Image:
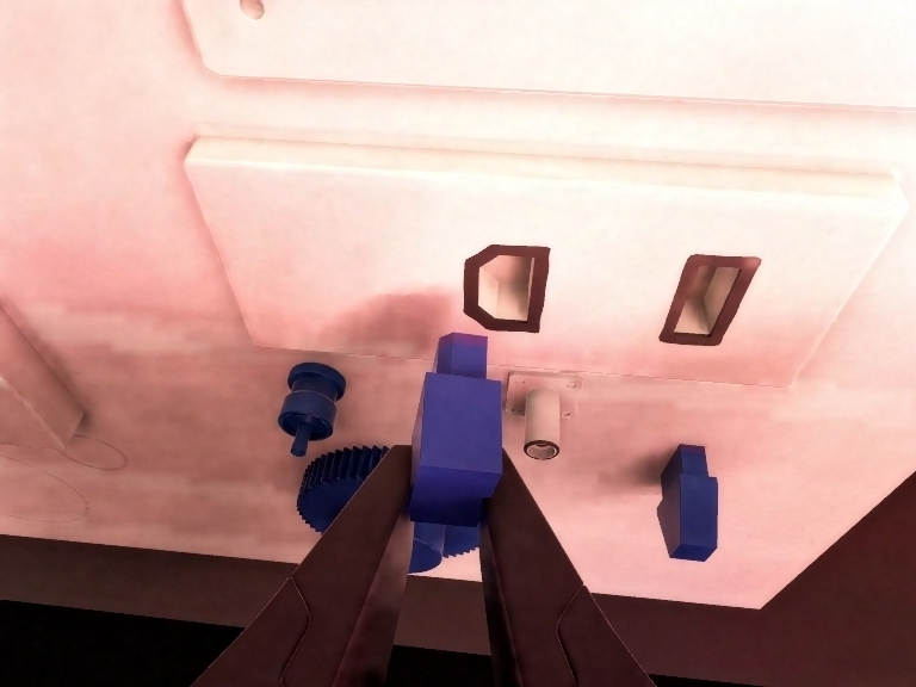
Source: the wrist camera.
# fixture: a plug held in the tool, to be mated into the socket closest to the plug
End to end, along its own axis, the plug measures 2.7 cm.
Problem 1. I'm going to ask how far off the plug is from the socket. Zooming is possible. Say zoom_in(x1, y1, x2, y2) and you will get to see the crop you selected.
zoom_in(290, 160, 680, 550)
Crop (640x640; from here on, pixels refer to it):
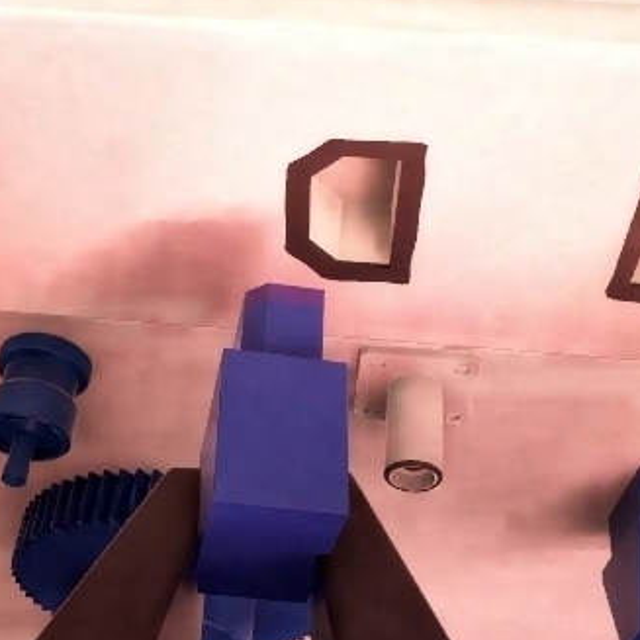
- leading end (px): (273, 330)
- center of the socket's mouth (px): (352, 215)
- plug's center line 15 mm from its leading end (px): (268, 450)
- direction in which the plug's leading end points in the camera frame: [0.03, -0.80, 0.60]
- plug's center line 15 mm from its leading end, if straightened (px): (258, 448)
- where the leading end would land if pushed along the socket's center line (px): (286, 227)
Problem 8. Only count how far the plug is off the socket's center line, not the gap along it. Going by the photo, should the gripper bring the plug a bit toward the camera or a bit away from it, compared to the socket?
A bit toward the camera, 3 mm.
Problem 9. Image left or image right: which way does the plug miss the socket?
Image left
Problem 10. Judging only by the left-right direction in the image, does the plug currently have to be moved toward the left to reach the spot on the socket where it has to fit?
No
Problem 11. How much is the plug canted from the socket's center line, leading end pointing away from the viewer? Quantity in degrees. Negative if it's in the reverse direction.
-1
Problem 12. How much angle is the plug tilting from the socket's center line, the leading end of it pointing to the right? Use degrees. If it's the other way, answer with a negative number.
-4
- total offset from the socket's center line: 8 mm
